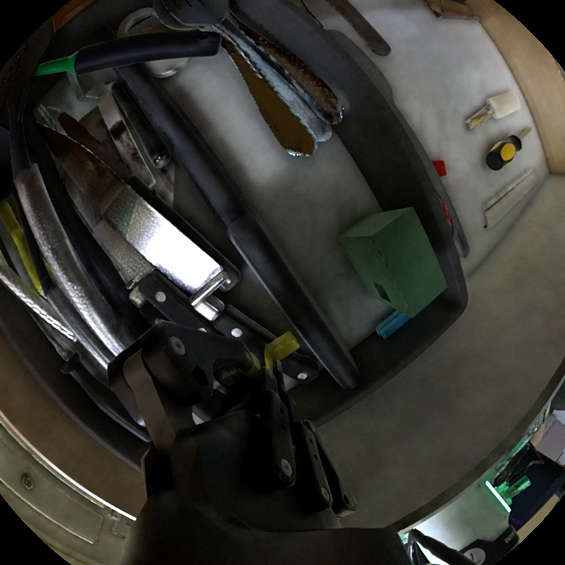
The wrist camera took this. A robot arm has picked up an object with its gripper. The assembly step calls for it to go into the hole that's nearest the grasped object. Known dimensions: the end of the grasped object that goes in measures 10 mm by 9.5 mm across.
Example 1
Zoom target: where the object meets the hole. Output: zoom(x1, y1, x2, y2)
zoom(230, 200, 440, 410)
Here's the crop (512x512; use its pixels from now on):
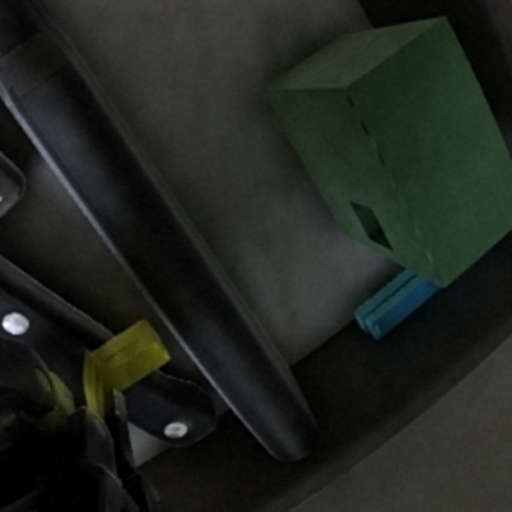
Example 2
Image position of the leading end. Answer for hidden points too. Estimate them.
[157, 338]
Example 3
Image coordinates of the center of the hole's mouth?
[370, 224]
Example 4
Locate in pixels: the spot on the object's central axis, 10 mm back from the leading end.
[126, 358]
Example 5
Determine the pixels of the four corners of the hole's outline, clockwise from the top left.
[347, 199], [372, 209], [394, 251], [369, 239]
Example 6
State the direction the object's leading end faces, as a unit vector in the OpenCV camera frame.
[0.83, -0.56, -0.03]
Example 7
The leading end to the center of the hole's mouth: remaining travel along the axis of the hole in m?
0.0655 m
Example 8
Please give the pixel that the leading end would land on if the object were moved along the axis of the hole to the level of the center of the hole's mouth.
[356, 197]
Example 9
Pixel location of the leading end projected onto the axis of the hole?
[176, 362]
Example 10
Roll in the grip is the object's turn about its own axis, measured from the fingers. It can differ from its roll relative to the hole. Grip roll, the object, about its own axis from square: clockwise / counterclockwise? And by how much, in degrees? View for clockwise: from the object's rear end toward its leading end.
23 degrees clockwise
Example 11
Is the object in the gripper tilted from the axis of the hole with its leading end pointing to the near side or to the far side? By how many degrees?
0 degrees
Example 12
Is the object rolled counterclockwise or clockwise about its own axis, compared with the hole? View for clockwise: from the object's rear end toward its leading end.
Clockwise
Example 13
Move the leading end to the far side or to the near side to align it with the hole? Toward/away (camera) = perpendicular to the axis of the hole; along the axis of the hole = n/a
Far side
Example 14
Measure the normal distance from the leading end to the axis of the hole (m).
0.0097
